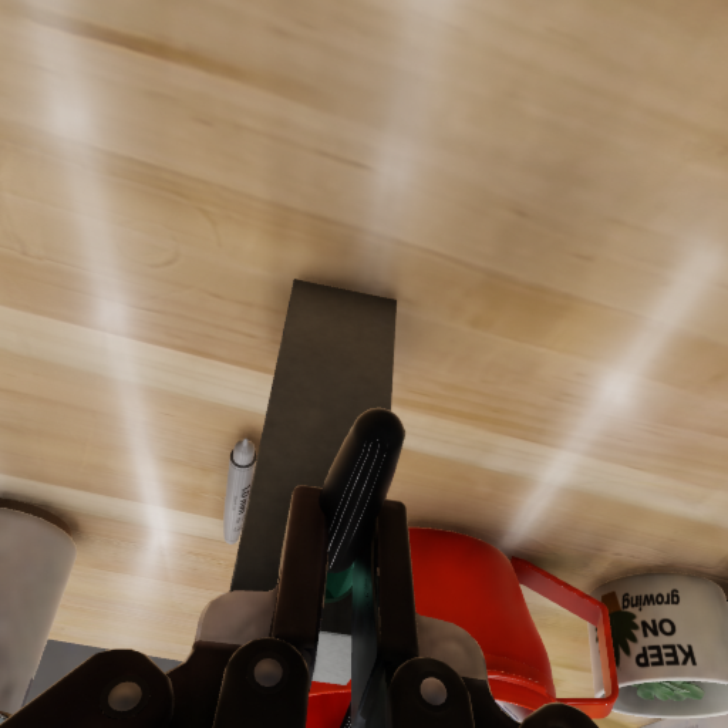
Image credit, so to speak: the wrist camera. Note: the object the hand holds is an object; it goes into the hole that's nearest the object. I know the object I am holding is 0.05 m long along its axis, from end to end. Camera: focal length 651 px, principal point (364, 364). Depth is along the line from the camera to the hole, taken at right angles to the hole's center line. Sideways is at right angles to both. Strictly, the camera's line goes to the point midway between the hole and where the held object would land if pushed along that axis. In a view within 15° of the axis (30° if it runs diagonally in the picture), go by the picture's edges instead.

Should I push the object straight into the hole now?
Yes. It's lined up and straight, so slide it straight in.
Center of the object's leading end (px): (332, 547)
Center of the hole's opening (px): (326, 565)
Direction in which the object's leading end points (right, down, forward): [-0.21, 0.62, 0.75]
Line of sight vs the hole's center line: 24°
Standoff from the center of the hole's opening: 10 mm
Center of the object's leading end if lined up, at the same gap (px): (334, 547)
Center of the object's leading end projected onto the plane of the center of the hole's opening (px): (324, 565)
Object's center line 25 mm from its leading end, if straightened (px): (354, 493)
